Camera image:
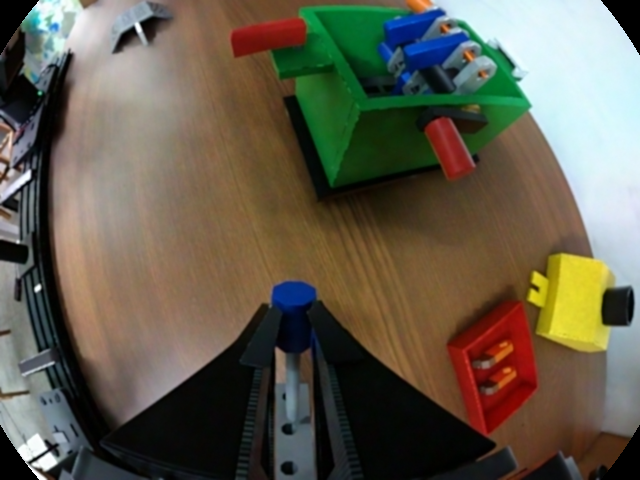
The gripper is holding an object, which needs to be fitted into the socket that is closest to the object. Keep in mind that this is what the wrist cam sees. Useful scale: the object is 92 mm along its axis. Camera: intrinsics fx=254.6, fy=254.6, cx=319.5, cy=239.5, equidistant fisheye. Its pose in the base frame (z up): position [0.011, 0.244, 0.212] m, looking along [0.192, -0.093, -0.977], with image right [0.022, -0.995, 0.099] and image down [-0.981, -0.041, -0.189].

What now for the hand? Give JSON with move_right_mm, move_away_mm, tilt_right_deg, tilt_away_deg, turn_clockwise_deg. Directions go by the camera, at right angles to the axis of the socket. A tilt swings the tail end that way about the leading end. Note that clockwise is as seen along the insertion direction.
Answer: {"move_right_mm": -2.3, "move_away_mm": -3.5, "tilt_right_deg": 0, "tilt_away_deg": 6, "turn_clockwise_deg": 0}
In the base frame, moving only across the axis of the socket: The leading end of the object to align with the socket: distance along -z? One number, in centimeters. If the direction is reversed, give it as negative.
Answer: -0.32
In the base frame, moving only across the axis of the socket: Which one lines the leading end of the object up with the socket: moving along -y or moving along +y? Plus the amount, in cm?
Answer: 0.22 cm +y
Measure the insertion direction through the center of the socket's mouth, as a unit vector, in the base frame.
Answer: [-0.90, 0.00, -0.43]
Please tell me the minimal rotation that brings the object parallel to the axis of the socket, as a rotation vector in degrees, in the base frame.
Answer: [0, 6, 0]
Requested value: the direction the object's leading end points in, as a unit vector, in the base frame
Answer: [-0.85, 0.00, -0.52]
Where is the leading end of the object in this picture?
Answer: [292, 420]
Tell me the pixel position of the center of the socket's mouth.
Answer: [289, 429]
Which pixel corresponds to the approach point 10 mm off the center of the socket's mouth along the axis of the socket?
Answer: [288, 420]
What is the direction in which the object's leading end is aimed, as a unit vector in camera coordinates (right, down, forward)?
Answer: [-0.07, 0.94, 0.35]
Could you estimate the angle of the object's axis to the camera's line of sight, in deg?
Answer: 29
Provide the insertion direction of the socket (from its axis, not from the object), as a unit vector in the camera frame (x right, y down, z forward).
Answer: [-0.06, 0.97, 0.25]
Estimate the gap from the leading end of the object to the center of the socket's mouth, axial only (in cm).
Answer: 0.47
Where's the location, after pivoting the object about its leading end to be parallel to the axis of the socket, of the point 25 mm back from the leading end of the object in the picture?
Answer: [292, 394]
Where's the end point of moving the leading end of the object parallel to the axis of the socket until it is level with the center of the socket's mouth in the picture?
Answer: [292, 424]
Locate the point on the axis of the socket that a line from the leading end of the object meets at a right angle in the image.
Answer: [288, 425]
